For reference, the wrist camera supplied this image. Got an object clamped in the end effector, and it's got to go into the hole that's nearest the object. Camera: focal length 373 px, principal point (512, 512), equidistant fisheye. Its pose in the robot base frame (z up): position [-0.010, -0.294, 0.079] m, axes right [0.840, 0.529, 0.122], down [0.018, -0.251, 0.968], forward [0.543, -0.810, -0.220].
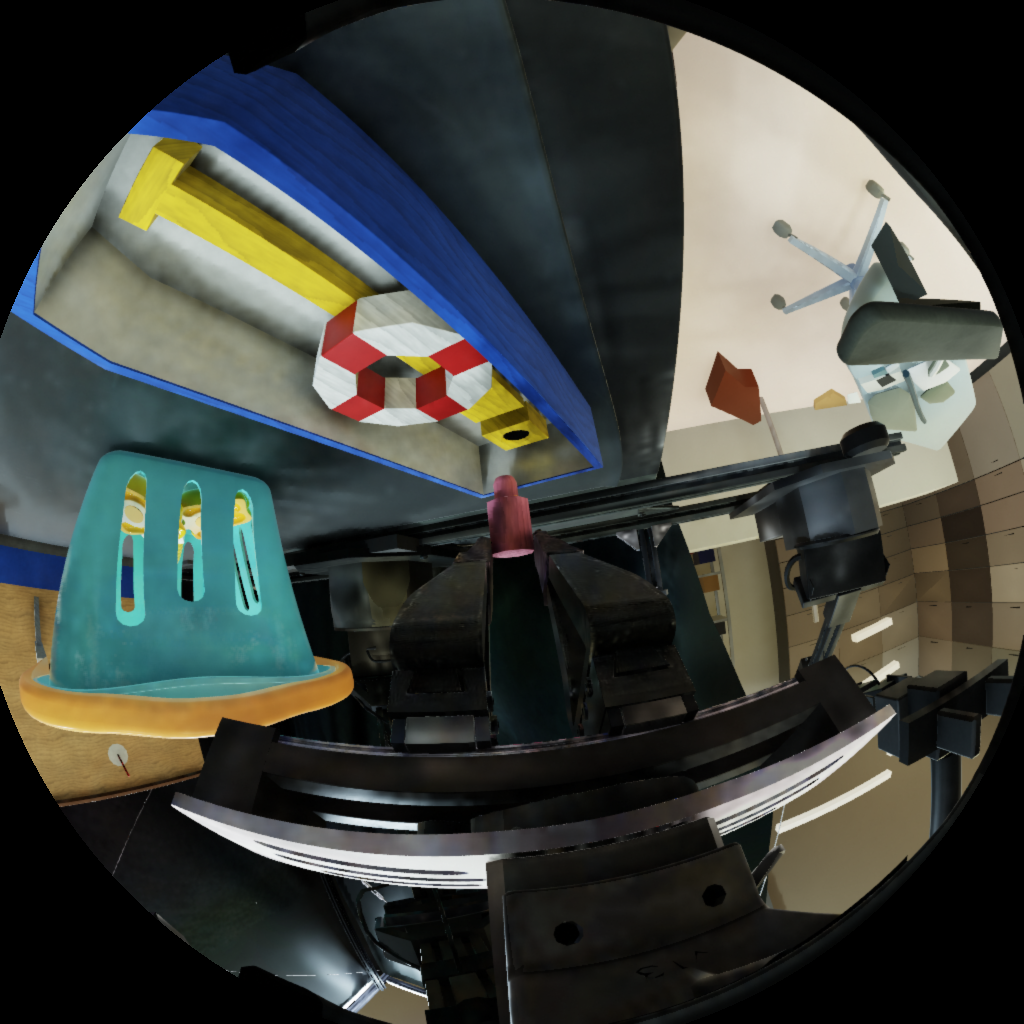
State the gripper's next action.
Swing the object's back end 3° to the far side, pivoting on its leading end. Move the object 0.75 cm right and 0.55 cm to the near side. Then guide it straight in.

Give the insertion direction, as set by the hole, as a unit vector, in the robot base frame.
[0.00, 0.00, -1.00]

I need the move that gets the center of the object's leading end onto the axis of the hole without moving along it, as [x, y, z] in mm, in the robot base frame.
[3.1, 8.8, 0.0]

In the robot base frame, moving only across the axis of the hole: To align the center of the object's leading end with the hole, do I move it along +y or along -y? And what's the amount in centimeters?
0.88 cm +y

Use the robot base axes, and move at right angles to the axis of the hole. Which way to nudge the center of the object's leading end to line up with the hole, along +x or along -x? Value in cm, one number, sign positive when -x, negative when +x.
-0.31
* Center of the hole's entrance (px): (516, 436)
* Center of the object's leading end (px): (504, 478)
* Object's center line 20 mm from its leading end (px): (509, 523)
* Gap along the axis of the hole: 1.61 cm
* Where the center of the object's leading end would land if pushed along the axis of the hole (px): (500, 444)
